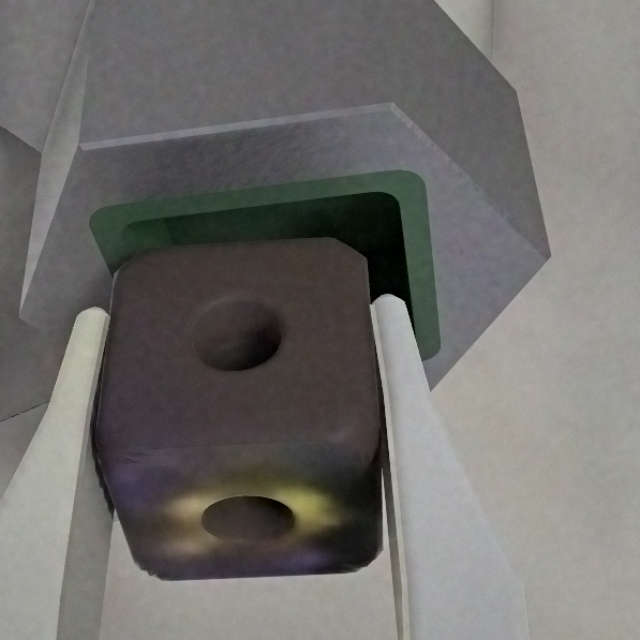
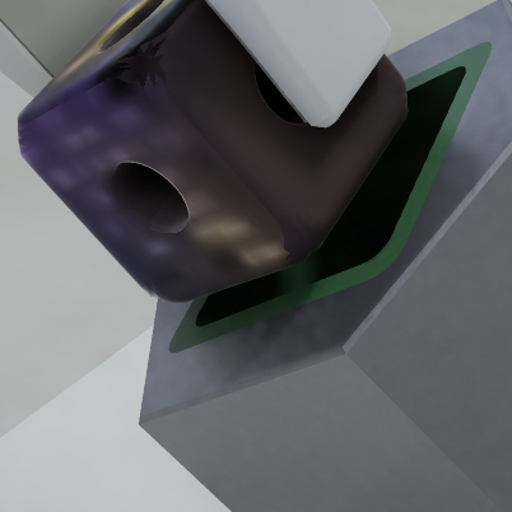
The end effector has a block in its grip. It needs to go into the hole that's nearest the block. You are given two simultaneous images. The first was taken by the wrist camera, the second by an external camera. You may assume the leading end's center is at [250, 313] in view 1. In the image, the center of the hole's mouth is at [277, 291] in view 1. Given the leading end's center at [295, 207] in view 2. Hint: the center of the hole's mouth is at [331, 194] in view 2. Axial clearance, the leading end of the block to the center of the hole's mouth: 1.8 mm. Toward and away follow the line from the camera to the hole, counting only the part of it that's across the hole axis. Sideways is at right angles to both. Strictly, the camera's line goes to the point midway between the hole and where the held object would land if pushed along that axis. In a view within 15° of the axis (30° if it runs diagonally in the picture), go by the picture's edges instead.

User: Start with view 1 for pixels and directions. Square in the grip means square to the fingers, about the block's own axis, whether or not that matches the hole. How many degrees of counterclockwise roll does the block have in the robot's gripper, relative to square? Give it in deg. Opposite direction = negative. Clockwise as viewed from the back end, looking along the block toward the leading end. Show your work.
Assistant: Across its leading end, its midline runs from [136, 320] to [364, 307]
Square in the fingers, that would run from [136, 319] to [364, 308]
So it's rolled about 1° counterclockwise
Answer: 1
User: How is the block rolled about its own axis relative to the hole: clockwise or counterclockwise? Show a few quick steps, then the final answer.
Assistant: Across its leading end, its midline runs from [136, 320] to [364, 307]
Matched to the hole, that would run from [138, 326] to [364, 300]
So it's rolled about 5° clockwise
Answer: clockwise
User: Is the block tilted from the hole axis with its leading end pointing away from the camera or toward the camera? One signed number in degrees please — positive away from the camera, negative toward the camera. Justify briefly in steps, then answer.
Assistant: If it were straight, the block would be seen about 54° from end-on
It's seen about 50° from end-on
Its back end leans 54 - 50 = 4° toward the camera, so its leading end points away from the camera
Answer: 4
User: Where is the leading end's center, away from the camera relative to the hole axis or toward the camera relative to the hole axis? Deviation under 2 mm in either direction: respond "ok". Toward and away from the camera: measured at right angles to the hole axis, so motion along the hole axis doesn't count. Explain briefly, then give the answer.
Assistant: View 1: leading end at [250, 313], hole at [277, 291]
View 2: leading end at [295, 207], hole at [331, 194]
Let g be the gap along the axis, d the offset away from view 1's camera, and s the offset to the right in view 1
s ≈ -4.1 mm
In view 1 it looks 3.2 mm out along the axis: 0.8 g + 0.6 d + 0.01 s = 3.2
In view 2 it looks 2.2 mm out along the axis: 0.94 g - 0.2 d - 0.29 s = 2.2
Solving: g = 1.7 mm, d = 3.1 mm
Answer: away
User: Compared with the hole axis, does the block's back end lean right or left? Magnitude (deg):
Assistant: left, 1°
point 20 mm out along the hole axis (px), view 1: [280, 409]
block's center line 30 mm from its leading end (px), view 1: [248, 492]
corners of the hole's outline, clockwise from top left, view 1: [115, 223], [397, 188], [417, 349], [179, 374]
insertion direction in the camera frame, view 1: [-0.02, -0.79, 0.62]
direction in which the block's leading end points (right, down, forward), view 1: [-0.01, -0.74, 0.67]
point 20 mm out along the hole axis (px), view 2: [234, 93]
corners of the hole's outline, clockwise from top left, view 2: [292, 146], [471, 60], [382, 256], [188, 332]
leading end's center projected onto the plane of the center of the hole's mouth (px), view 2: [303, 215]
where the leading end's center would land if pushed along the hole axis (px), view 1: [250, 303]
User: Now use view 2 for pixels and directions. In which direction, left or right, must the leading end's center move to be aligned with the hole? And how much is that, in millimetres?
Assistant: right, 4.8 mm
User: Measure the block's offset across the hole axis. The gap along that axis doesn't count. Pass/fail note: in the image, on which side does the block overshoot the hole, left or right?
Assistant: Left
